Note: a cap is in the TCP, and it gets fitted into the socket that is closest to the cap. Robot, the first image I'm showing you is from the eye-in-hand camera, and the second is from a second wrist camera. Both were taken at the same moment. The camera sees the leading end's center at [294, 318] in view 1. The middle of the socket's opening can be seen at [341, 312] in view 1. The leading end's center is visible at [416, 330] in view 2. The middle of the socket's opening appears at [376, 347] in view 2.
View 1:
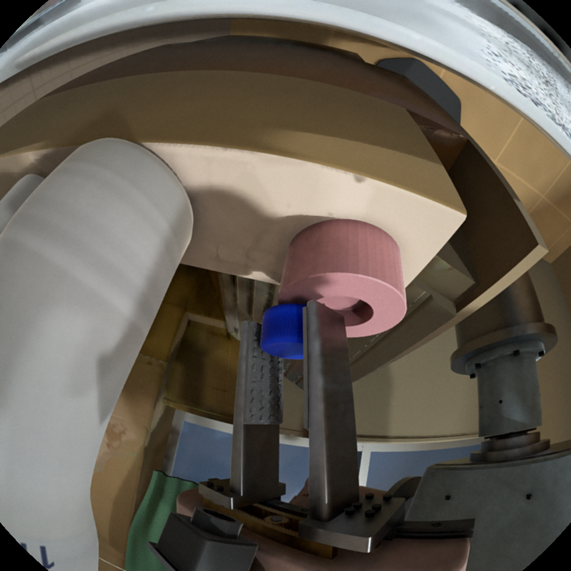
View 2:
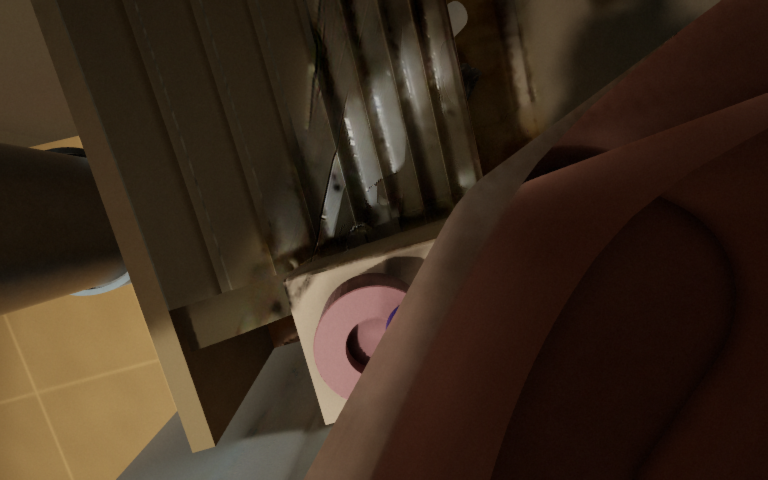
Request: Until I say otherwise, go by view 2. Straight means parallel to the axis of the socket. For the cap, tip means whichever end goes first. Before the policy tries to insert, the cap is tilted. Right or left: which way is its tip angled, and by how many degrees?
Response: Right, 6 degrees

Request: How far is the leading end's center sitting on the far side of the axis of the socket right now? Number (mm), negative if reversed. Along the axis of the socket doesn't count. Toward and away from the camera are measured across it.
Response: -5.0

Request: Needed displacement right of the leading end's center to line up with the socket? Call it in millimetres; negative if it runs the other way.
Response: -21.9

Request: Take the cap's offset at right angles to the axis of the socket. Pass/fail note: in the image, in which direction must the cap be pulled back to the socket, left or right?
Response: Left
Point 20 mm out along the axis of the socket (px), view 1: [338, 351]
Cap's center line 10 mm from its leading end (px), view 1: [293, 337]
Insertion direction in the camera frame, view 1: [0.17, -0.83, 0.53]
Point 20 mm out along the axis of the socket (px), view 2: [379, 366]
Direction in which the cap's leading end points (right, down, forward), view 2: [0.02, -0.12, 0.99]
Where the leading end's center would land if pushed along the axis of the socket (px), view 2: [415, 326]
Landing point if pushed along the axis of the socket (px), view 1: [296, 308]

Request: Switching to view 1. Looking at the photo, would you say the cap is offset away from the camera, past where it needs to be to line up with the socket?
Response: Yes
